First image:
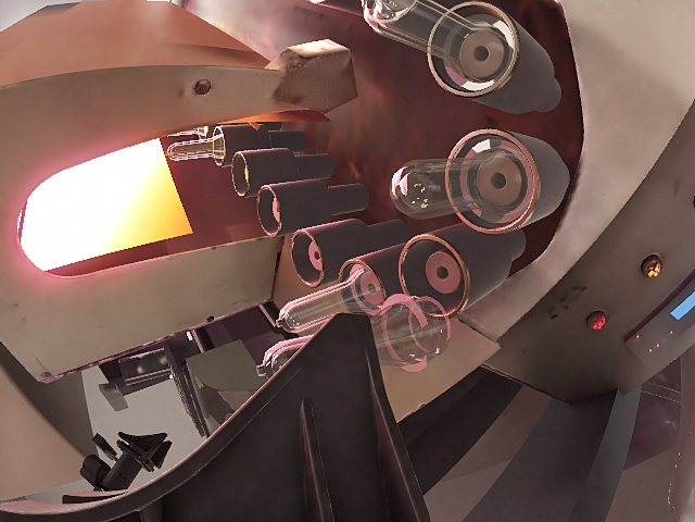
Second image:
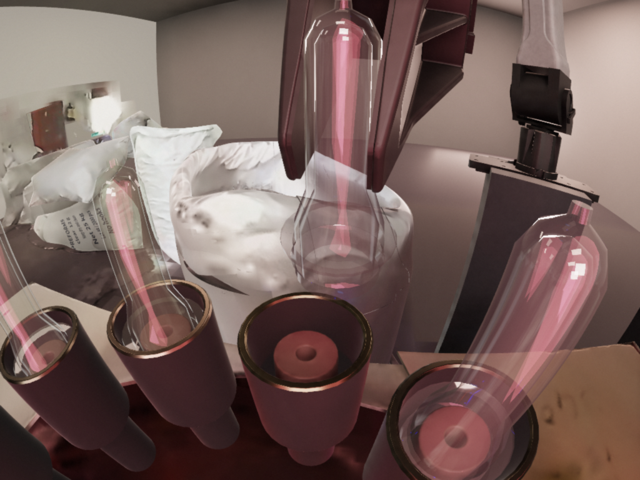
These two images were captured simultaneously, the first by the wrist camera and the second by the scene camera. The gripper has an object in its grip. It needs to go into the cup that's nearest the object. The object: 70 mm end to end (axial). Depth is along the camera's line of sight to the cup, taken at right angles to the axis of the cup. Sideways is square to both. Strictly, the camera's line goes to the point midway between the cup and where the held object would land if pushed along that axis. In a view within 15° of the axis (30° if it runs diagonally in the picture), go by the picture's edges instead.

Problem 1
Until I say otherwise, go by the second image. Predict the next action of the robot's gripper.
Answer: Tilt the object's rear end 11 degrees away from the viewer, pivoting on its leading end. Move the object 9.3 mm to the left and 14.7 mm toward the viewer. Then guide it straight in.
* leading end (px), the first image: (428, 326)
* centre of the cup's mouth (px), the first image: (430, 278)
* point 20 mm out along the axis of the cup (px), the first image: (400, 292)
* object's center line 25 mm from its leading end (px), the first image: (378, 341)
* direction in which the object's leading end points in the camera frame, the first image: [0.87, -0.11, 0.49]
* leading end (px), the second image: (337, 267)
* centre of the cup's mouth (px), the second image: (304, 332)
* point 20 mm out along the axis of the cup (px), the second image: (302, 275)
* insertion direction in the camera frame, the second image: [0.00, 0.88, 0.47]
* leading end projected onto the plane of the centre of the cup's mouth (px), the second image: (335, 300)
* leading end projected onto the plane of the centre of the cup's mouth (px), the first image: (445, 315)

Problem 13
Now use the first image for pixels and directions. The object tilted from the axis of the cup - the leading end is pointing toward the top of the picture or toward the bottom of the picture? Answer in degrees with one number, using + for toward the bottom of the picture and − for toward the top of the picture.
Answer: 10

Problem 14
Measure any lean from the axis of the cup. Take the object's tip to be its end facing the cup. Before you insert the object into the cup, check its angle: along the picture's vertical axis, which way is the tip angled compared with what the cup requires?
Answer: Down
